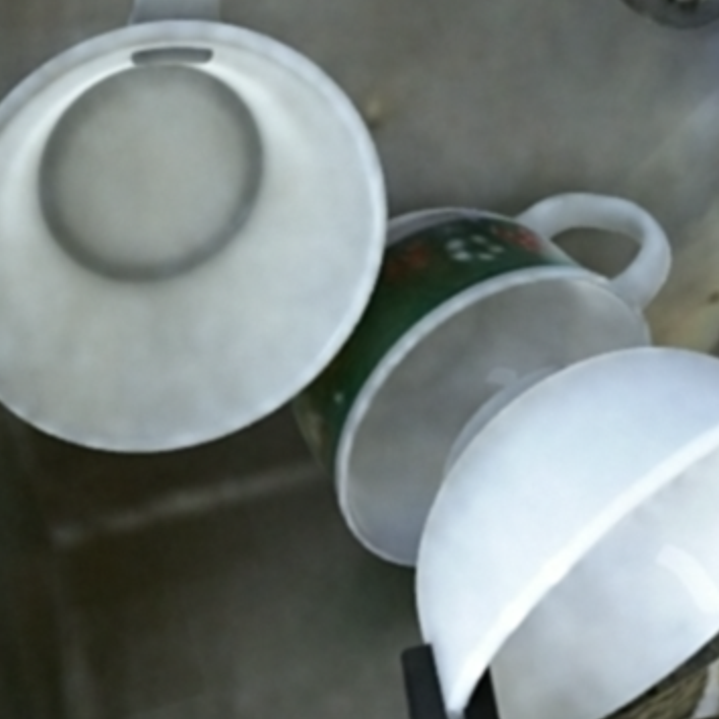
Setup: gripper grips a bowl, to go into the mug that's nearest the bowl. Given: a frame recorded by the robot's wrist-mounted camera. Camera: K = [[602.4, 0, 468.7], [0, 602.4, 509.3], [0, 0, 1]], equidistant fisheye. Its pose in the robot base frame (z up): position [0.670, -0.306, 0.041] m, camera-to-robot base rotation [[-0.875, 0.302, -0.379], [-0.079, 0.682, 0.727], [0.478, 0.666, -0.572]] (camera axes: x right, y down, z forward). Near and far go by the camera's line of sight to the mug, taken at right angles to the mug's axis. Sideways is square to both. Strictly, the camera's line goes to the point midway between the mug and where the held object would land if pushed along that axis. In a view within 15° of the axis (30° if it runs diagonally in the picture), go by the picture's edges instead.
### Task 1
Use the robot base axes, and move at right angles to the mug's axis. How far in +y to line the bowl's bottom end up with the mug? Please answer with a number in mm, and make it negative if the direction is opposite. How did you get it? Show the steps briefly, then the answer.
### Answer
Move right ≈ -1.7 mm, along [-0.80, -0.60, 0.00]
Move away from the camera ≈ 6.0 mm, along [-0.60, 0.80, 0.00]
y: -1.7 × -0.6 + 6.0 × 0.8 = 5.8 mm
=> 5.8

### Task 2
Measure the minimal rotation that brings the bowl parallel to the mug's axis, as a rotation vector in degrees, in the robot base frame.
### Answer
[-1, 1, 0]

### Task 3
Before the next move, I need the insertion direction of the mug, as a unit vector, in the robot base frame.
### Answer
[0.00, 0.00, -1.00]

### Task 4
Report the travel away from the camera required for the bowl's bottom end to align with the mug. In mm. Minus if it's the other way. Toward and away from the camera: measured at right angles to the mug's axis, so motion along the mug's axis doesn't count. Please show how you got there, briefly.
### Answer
Leading end at (532, 452), mug at (514, 440)
Gap along the axis ≈ 12.4 mm
Pushed straight in, it lands at (510, 428)
Its miss has a component of 11.6 px towards the camera
Scale that way ≈ 1.93 px/mm
Offset = 11.6 / 1.93 = 6.0 mm
=> 6.0

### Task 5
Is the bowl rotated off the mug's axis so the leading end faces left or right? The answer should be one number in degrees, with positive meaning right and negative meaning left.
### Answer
-1

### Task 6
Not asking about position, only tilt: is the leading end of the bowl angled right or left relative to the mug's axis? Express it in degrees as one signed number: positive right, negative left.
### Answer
-1

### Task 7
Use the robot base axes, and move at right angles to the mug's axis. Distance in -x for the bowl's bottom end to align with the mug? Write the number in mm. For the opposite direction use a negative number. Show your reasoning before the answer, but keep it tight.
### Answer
Move right ≈ -1.7 mm, along [-0.80, -0.60, 0.00]
Move away from the camera ≈ 6.0 mm, along [-0.60, 0.80, 0.00]
x: -1.7 × -0.8 + 6.0 × -0.6 = -2.2 mm
=> 2.2
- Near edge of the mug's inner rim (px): (422, 339)
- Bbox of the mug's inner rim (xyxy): [349, 279, 649, 563]
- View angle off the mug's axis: 53°
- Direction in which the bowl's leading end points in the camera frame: [-0.49, -0.65, 0.58]
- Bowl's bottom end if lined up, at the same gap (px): (535, 464)
